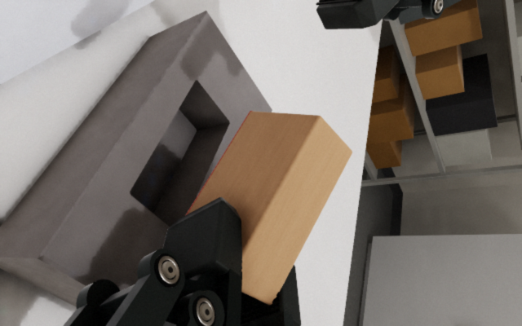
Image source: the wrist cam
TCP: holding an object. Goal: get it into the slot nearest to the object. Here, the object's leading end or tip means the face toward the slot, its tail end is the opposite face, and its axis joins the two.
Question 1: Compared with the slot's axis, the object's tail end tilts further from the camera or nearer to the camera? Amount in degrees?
Nearer, 21°
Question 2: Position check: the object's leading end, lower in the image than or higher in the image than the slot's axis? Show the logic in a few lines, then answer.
Leading end at [230, 186], slot at [188, 151]
Gap along the axis ≈ 18.0 mm
Pushed straight in, it lands at [187, 191]
Its miss has a component of 39.1 px toward the bottom of the picture
Scale that way ≈ 3.02 px/mm
Offset = 39.1 / 3.02 = 12.9 mm
Answer: Lower
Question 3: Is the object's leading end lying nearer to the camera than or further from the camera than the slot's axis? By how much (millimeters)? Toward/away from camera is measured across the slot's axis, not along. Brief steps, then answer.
Leading end at [230, 186], slot at [188, 151]
Gap along the axis ≈ 18.0 mm
Pushed straight in, it lands at [187, 191]
Its miss has a component of 6.6 px nearer to the camera
Scale that way ≈ 2.16 px/mm
Offset = 6.6 / 2.16 = 3.1 mm
Answer: Nearer, 3.1 mm
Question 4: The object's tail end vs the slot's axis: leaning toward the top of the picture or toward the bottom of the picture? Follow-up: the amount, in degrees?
Down, 13°
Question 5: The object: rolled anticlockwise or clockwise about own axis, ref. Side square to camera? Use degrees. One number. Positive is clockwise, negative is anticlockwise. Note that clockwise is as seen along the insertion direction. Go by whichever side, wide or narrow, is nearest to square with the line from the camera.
13
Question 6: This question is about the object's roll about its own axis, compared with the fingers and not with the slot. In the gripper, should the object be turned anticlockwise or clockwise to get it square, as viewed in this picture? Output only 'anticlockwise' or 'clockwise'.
clockwise
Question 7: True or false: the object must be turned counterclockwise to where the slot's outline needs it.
False
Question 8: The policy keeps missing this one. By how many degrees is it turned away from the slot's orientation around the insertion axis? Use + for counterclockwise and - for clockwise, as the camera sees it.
8°
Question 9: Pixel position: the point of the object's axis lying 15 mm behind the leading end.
[260, 197]
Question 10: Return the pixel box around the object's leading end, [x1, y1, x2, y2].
[168, 109, 282, 263]
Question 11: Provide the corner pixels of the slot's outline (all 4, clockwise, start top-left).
[196, 78], [230, 122], [178, 234], [128, 193]
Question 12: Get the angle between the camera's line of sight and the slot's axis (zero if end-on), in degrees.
46°
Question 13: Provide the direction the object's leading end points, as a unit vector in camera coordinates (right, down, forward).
[-0.60, -0.15, 0.79]
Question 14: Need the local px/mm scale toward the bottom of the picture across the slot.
3.0
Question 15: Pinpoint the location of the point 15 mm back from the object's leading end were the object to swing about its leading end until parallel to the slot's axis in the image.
[272, 181]
